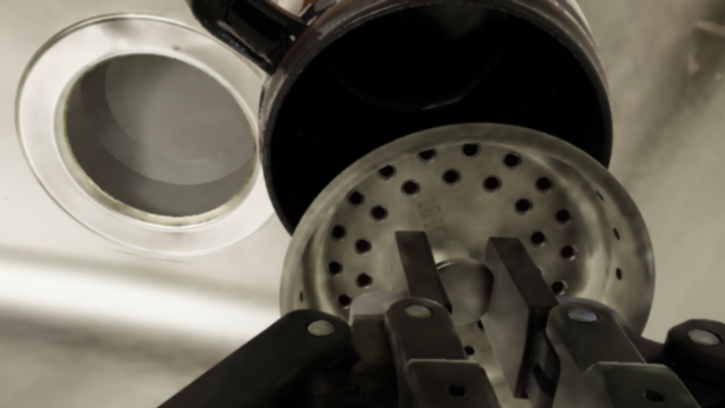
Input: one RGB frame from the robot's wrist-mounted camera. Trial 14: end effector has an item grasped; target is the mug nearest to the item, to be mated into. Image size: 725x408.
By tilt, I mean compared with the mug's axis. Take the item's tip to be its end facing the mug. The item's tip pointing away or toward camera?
away
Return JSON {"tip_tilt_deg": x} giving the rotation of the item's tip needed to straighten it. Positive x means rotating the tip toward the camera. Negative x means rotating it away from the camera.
{"tip_tilt_deg": 12}
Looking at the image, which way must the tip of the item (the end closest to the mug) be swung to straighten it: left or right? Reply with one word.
right
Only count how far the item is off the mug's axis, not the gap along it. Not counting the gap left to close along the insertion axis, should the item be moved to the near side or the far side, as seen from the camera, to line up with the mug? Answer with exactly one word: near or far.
near
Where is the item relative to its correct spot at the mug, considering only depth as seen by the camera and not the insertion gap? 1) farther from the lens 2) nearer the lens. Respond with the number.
1
